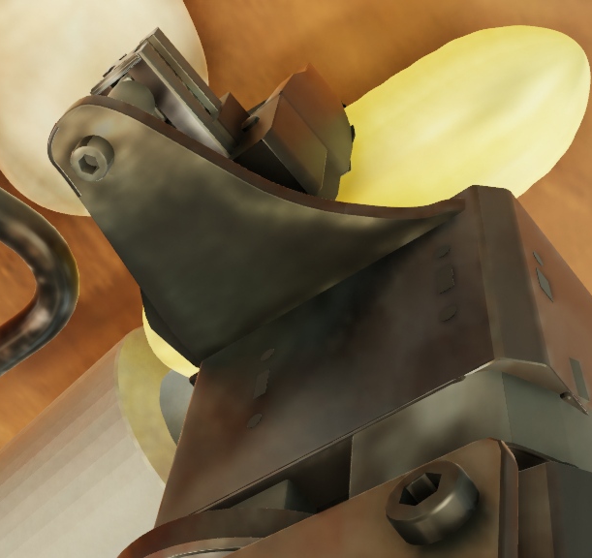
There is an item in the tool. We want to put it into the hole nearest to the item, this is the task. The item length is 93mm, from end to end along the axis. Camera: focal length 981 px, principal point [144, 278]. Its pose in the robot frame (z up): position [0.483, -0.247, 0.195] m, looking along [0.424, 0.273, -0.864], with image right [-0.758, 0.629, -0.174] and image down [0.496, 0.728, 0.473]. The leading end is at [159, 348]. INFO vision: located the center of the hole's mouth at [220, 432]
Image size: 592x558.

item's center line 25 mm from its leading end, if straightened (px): [246, 272]
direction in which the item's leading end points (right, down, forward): [-0.70, 0.54, 0.47]
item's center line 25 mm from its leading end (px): [253, 281]
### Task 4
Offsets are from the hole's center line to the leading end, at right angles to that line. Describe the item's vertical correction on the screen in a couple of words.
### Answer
Move it down
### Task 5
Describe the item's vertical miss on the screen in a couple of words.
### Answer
Too far up
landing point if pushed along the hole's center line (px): [153, 353]
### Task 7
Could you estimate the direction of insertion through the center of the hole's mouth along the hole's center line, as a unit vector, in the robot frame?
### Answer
[0.99, 0.16, 0.00]
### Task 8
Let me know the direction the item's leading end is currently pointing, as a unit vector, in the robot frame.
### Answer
[1.00, 0.08, -0.03]
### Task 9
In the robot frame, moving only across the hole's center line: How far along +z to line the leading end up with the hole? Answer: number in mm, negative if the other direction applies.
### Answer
6.7
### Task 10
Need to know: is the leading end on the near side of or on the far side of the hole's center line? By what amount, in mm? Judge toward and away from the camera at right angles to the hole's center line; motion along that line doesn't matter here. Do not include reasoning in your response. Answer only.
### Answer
0.5 mm to the near side
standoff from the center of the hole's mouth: 1.8 mm
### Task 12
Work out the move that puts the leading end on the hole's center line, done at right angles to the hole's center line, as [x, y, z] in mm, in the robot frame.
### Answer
[-3.1, 19.1, 6.7]
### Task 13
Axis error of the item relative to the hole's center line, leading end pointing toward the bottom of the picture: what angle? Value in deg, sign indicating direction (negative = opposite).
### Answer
-5
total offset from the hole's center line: 20.5 mm
